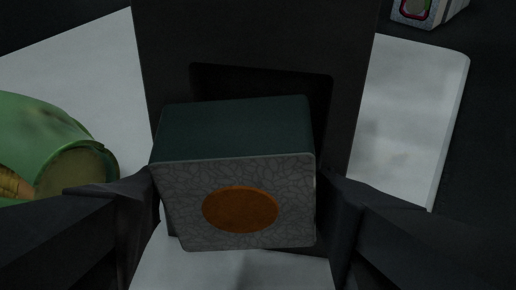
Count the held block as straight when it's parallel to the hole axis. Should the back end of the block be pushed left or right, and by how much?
Left, 10°
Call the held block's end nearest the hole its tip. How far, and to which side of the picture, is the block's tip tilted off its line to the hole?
10° to the left
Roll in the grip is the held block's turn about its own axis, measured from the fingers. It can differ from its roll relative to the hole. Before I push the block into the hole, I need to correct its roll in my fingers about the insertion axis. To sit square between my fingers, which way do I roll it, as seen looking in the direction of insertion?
Clockwise
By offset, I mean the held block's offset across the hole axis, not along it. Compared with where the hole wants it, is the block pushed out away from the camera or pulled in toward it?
Pushed out
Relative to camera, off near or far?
Far
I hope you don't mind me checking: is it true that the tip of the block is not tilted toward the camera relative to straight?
No
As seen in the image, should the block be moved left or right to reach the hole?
Right
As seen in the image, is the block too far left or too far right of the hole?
Too far left
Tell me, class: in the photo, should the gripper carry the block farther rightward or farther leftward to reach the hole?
It should carry it farther rightward.
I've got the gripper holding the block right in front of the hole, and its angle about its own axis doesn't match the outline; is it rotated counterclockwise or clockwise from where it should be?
It's rotated 7° counterclockwise from where it should be.
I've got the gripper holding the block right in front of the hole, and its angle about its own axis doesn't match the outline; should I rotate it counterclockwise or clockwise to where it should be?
Rotate it 7° clockwise.
